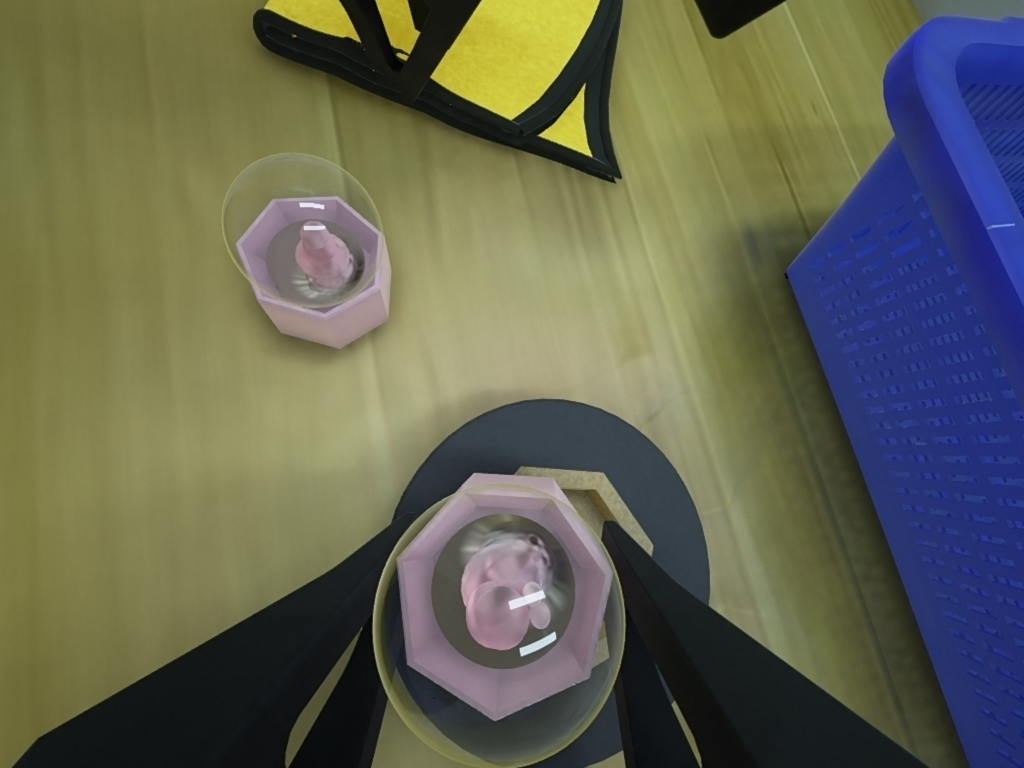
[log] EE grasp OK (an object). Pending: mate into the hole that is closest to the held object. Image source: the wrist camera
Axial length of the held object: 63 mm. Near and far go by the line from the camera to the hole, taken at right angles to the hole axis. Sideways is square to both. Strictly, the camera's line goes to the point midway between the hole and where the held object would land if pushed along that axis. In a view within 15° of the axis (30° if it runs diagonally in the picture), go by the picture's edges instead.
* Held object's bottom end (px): (508, 561)
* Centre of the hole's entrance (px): (560, 566)
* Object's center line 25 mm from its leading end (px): (505, 581)
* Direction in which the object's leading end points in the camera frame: [0.02, 0.22, 0.98]
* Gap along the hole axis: 10.6 mm
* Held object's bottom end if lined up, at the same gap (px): (574, 572)
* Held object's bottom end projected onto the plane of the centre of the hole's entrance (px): (499, 556)
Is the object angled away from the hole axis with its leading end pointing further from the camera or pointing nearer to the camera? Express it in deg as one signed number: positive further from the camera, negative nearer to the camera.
+13
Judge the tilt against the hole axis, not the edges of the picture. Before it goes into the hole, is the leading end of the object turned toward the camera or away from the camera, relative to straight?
away
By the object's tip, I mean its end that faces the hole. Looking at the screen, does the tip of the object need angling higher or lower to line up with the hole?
Lower
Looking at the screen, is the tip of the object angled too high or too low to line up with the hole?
Too high
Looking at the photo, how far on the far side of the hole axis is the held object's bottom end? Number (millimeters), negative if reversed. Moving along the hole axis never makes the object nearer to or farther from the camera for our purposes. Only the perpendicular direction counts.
-18.8
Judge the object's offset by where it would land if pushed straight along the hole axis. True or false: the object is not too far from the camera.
True
